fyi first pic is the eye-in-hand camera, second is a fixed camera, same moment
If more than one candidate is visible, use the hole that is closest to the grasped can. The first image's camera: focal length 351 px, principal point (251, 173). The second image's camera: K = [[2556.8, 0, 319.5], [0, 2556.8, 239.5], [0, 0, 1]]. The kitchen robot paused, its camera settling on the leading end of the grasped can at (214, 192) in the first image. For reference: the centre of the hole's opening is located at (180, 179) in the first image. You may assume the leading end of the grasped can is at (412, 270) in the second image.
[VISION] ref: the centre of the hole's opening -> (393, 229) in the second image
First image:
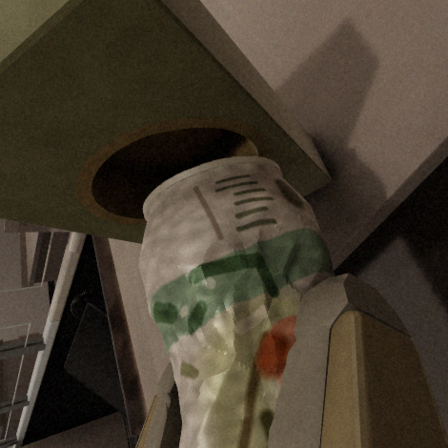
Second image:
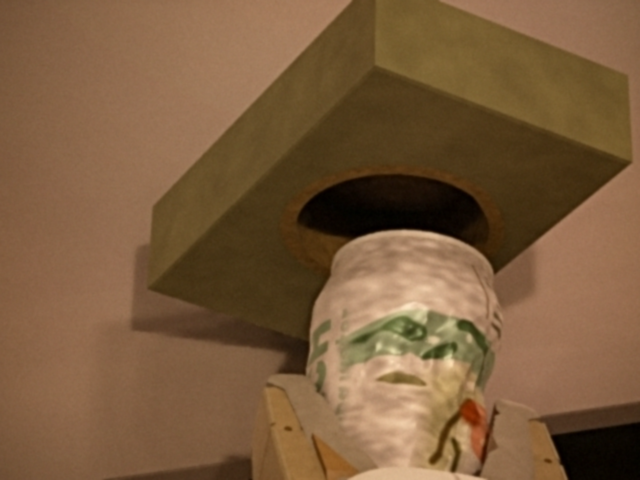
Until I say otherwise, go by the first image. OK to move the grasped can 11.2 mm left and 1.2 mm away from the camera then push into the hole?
No. Swing the grasped can's rear end 4° towards the camera, pivoting on its leading end. Then make that move, and push it straight in.
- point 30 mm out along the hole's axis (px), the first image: (199, 248)
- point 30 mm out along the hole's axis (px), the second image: (392, 305)
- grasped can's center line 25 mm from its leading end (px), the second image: (407, 335)
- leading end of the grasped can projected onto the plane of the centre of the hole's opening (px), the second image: (412, 244)
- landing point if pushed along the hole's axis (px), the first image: (207, 170)
